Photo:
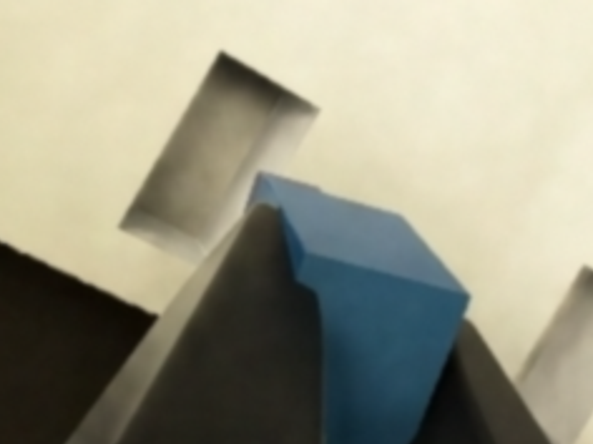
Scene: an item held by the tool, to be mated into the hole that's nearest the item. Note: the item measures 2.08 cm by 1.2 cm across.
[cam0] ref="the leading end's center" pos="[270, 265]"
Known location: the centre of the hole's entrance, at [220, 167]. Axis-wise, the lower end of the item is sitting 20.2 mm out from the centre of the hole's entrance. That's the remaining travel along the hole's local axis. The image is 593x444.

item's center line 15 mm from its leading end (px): [302, 337]
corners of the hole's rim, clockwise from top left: [220, 49], [321, 109], [220, 279], [117, 228]
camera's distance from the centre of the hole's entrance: 11.4 cm
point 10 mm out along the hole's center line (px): [239, 189]
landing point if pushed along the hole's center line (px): [227, 209]
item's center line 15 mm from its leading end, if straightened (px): [314, 323]
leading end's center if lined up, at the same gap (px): [262, 215]
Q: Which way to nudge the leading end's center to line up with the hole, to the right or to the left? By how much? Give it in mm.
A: 0.6 mm left
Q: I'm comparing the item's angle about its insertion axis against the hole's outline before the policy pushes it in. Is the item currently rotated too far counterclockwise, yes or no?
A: Yes.
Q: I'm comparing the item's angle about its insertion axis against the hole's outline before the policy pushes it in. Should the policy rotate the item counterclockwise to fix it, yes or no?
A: No.
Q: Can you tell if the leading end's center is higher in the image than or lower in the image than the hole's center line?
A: lower
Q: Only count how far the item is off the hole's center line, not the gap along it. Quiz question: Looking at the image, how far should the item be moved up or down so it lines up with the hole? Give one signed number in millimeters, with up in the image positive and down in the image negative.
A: +4.7 mm
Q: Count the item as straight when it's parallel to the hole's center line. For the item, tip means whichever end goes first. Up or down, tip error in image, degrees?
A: Up 4°
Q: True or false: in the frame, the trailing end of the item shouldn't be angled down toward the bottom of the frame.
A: True
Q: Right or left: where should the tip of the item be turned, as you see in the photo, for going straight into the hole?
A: left
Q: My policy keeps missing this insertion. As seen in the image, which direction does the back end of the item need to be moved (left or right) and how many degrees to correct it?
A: Right, 4 degrees
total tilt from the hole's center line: 5 deg
